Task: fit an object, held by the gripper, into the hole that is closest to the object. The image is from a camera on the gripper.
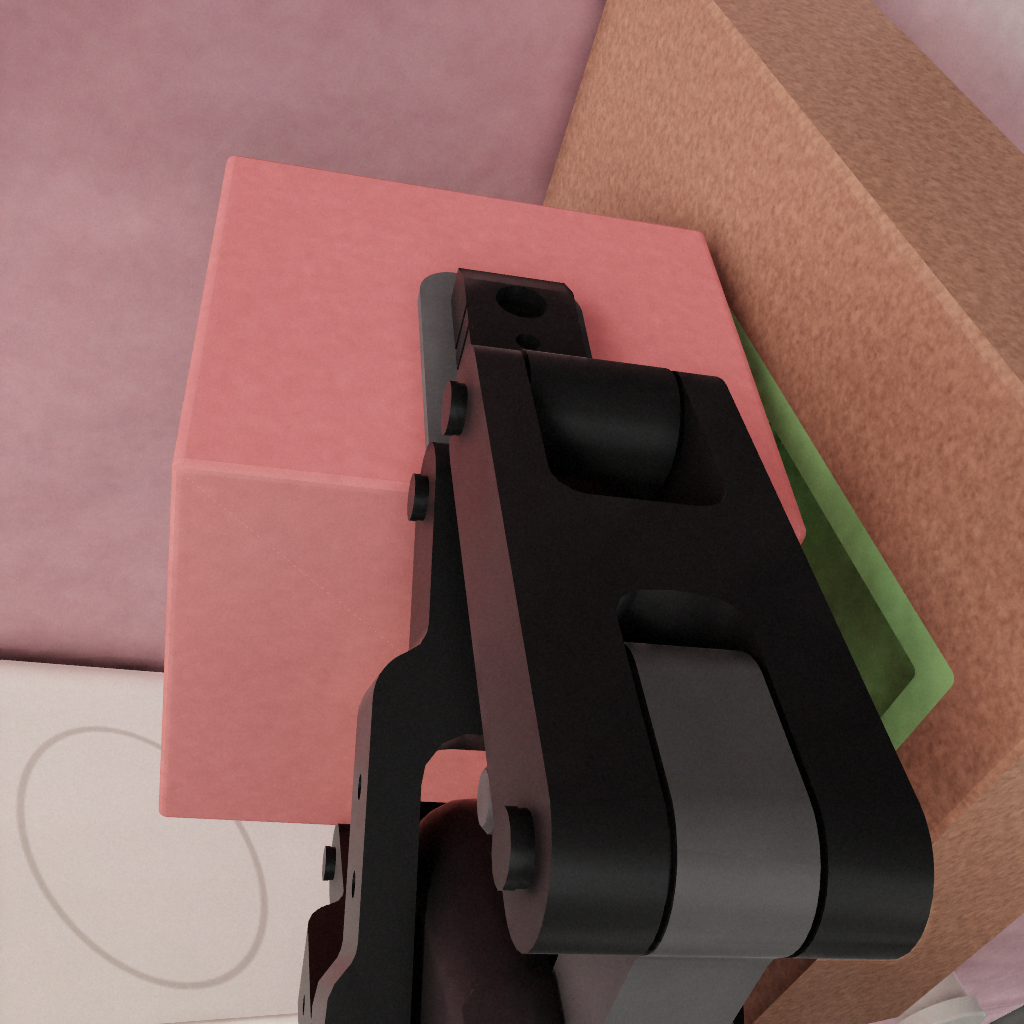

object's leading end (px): (669, 537)
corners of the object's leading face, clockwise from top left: (705, 229), (811, 533), (634, 842), (584, 540)
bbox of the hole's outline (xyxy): [586, 334, 917, 927]
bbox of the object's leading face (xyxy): [584, 229, 811, 842]
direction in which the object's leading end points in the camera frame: [0.97, 0.10, 0.21]
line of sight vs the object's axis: 70°
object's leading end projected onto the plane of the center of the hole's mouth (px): (723, 535)
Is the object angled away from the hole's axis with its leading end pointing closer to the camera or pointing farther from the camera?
closer
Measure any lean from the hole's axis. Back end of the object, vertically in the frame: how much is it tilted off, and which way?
8°, up
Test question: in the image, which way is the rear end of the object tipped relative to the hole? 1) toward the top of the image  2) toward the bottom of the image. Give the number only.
1
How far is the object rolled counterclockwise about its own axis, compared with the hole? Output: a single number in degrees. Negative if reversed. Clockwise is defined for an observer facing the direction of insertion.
1
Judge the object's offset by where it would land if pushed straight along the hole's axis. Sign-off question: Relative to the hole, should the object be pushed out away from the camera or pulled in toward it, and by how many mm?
Out away from the camera, 5.3 mm
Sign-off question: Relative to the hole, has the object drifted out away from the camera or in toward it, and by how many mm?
In toward the camera, 5.3 mm
